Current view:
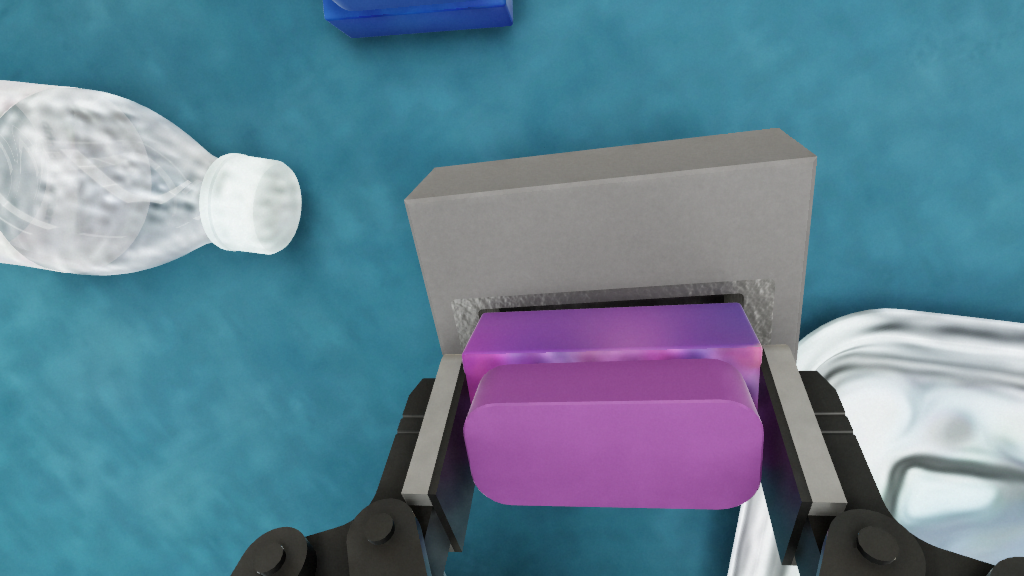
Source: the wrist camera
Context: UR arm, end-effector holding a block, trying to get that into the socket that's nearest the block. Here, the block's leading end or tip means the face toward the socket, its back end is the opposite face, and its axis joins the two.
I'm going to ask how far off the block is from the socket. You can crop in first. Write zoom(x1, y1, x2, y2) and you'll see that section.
zoom(380, 40, 890, 550)
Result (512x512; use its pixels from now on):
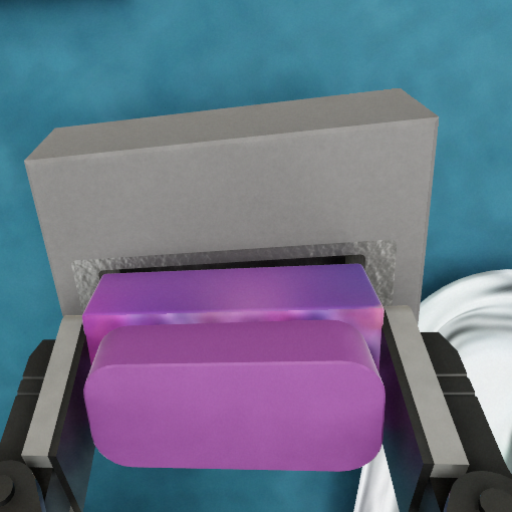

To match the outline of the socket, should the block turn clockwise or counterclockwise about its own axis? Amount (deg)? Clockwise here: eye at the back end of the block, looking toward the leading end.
Counterclockwise, 1°

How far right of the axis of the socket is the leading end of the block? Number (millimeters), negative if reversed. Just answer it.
-0.2

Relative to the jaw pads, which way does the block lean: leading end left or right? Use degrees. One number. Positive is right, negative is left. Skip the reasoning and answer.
-1

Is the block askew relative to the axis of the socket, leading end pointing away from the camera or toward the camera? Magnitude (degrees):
Away, 5°

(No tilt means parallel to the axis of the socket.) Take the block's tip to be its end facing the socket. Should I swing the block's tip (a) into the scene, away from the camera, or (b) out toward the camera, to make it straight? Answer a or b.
b
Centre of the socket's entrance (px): (230, 318)
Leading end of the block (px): (229, 322)
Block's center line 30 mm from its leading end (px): (231, 399)
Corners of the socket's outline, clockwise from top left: (97, 270), (365, 253), (360, 365), (118, 371)
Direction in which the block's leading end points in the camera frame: [0.15, -0.39, 0.91]
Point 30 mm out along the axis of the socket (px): (232, 402)
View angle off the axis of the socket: 35°
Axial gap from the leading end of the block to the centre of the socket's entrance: 2.4 mm
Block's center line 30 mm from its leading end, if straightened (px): (231, 409)
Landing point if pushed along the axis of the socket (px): (229, 317)
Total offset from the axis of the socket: 0.4 mm
